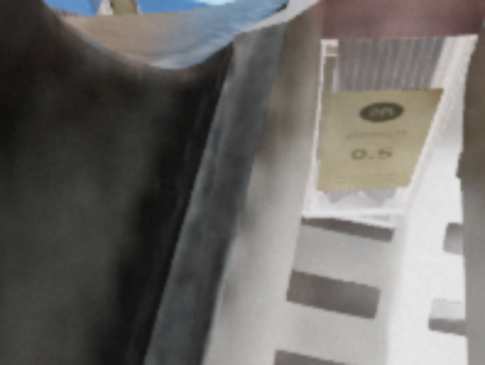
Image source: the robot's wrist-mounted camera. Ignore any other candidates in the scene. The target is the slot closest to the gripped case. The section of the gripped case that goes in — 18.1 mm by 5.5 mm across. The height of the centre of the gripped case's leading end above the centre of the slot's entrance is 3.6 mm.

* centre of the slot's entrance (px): (344, 217)
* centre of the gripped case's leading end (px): (355, 202)
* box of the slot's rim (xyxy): [291, 194, 396, 241]
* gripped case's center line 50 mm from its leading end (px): (384, 70)
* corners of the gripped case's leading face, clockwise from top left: (300, 189), (407, 185), (410, 215), (302, 219)
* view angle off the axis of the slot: 19.1°
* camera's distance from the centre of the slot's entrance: 16.0 cm
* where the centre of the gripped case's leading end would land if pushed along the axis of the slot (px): (355, 209)
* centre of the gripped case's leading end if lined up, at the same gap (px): (344, 210)

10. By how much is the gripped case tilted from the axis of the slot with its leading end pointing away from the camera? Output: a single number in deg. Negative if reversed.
+1.3

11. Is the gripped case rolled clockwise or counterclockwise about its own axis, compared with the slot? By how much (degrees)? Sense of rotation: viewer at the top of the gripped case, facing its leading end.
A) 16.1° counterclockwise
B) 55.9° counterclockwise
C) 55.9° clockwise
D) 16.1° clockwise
A

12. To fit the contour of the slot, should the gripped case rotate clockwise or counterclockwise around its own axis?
clockwise

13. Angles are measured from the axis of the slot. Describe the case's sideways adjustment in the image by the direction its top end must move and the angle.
Left, 3.0°

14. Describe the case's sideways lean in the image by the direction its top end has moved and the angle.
Right, 3.0°

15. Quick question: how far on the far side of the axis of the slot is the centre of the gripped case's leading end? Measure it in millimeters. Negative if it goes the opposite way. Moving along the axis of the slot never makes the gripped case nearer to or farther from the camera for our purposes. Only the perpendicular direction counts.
+1.5

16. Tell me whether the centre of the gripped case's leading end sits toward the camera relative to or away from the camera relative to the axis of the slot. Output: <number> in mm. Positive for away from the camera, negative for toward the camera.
+1.5
